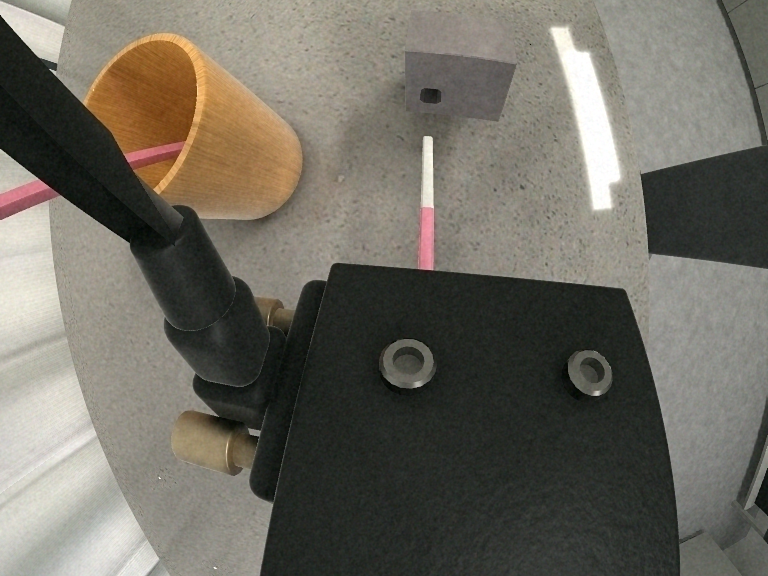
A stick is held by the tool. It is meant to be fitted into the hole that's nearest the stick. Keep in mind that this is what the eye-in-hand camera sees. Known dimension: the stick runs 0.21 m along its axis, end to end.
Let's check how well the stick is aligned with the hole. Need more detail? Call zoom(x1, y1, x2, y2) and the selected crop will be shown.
zoom(370, 50, 510, 190)
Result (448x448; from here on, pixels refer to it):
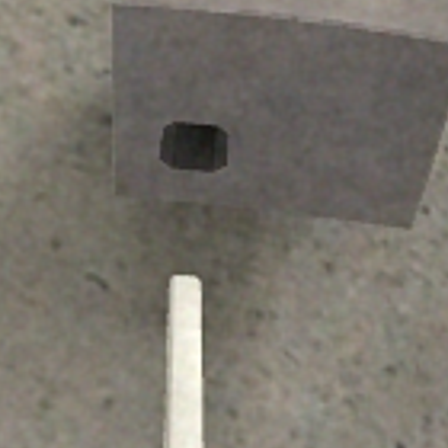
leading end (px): [184, 281]
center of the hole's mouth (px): [194, 147]
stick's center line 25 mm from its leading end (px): [183, 418]
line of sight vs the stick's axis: 52 deg
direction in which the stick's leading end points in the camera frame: [0.06, -0.97, 0.24]
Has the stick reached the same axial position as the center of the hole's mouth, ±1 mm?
no
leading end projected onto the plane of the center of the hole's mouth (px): [193, 171]
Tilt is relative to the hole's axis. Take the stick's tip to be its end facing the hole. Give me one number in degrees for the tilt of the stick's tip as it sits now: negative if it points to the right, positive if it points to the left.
+4°
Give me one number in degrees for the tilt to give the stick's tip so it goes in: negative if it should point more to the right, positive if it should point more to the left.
-4°
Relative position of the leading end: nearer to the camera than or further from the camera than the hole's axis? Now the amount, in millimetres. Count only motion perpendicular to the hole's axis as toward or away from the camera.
further, 5.7 mm
